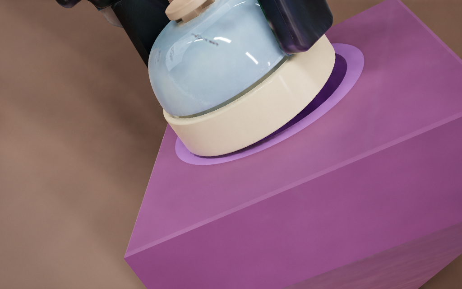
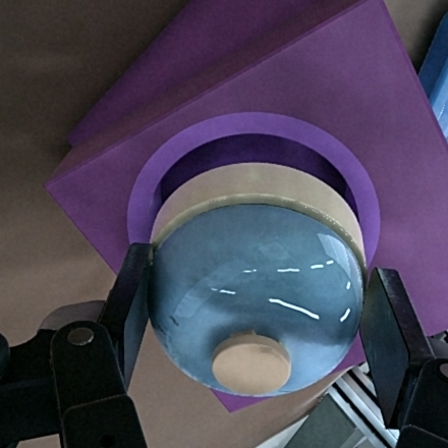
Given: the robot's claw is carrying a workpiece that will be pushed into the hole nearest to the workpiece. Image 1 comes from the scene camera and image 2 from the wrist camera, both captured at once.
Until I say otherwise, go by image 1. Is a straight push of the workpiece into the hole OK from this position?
No. Swing the workpiece's tail end 6° to the right and 4° away from the viewer, pivoting on its leading end. Shift the workpiece 2 mm to the right and 4 mm away from the viewer. Then slide it straight in.
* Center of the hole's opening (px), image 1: [264, 99]
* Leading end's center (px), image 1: [256, 94]
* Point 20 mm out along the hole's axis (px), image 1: [241, 55]
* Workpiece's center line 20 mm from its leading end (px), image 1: [227, 53]
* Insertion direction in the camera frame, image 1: [0.47, 0.79, 0.39]
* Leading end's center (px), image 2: [255, 252]
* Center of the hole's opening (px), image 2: [252, 232]
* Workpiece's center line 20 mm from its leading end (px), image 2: [253, 297]
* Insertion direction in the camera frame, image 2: [0.05, -0.45, 0.89]
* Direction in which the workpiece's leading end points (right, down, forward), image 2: [0.07, -0.55, 0.83]
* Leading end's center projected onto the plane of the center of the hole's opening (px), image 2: [255, 244]
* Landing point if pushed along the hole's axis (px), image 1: [262, 105]
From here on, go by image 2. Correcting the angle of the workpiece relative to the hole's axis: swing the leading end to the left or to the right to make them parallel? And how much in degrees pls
2° left
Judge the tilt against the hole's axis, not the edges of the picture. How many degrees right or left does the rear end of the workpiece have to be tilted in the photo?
2° right.
